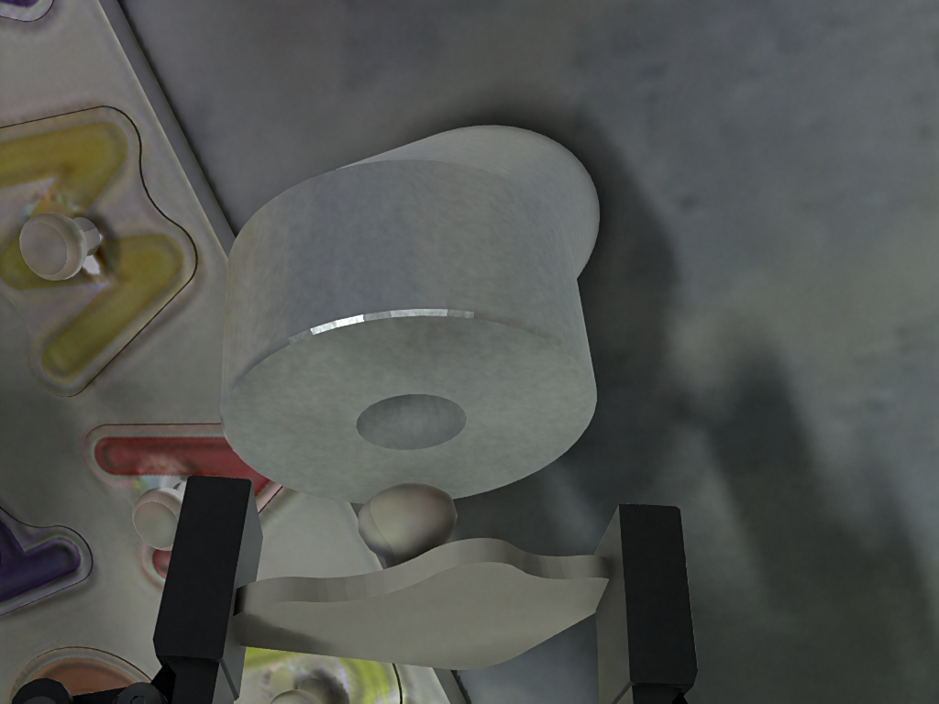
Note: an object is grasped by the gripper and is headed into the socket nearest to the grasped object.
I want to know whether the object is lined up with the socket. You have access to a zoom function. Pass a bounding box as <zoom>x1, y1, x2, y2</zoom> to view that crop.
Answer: <zoom>170, 320, 530, 680</zoom>
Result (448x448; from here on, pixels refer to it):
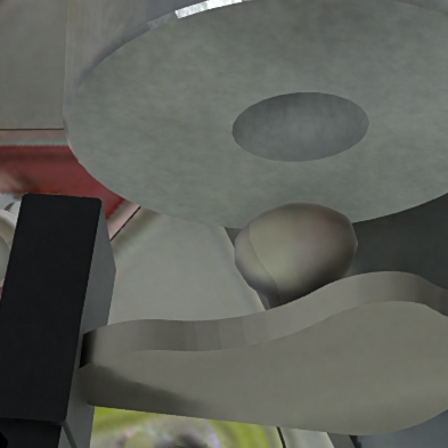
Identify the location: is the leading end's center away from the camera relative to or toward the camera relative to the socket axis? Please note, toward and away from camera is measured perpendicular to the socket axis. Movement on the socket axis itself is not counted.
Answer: Toward
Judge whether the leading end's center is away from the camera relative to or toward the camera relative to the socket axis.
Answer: Toward
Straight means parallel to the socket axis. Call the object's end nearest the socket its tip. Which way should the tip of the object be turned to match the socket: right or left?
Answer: Right
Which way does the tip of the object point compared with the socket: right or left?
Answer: Left
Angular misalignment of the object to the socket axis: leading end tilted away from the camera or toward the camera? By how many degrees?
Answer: Away, 1°
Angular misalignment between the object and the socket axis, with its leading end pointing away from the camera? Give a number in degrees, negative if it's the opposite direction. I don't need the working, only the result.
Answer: +1
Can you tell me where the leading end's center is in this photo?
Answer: (290, 217)
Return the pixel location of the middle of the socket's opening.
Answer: (300, 128)
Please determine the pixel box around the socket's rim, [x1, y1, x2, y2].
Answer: [231, 92, 369, 161]
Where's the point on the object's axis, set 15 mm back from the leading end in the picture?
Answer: (313, 354)
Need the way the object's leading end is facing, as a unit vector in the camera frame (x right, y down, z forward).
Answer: [-0.18, -0.80, 0.57]
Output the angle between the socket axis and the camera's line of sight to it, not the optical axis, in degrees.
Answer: 60°
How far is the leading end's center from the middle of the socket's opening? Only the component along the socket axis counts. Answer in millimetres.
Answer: 13 mm
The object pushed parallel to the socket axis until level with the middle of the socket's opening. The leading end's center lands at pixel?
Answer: (284, 111)
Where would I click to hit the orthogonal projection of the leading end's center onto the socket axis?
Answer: (307, 232)
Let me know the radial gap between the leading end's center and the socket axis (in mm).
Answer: 4 mm
